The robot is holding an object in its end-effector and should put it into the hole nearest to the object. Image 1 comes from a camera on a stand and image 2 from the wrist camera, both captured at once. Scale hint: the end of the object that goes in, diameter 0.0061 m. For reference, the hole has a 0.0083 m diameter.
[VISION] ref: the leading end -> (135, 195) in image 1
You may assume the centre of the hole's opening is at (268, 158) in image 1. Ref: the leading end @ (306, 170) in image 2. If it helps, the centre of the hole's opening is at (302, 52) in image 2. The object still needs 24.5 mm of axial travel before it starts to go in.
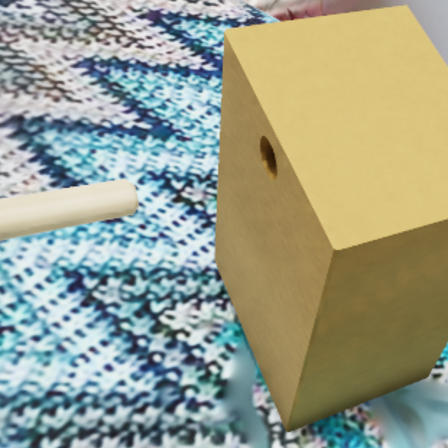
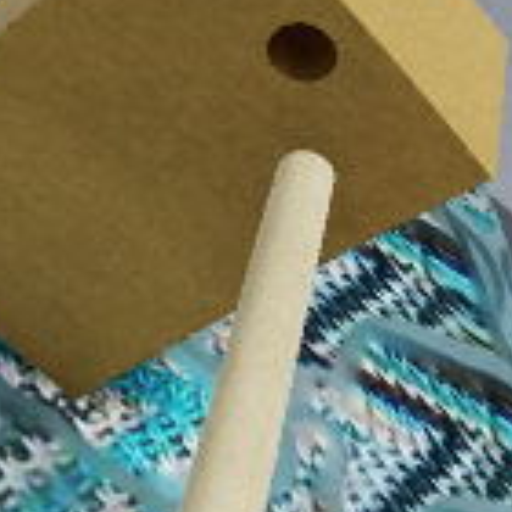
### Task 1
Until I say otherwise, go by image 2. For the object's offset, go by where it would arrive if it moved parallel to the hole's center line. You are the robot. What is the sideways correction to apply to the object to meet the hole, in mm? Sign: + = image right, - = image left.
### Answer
-4.5 mm
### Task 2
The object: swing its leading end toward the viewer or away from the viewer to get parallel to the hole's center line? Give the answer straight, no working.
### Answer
toward
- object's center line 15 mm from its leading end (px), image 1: (34, 213)
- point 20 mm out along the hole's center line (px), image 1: (156, 182)
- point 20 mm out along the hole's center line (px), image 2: (272, 136)
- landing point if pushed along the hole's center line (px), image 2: (338, 63)
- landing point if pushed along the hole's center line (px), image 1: (277, 164)
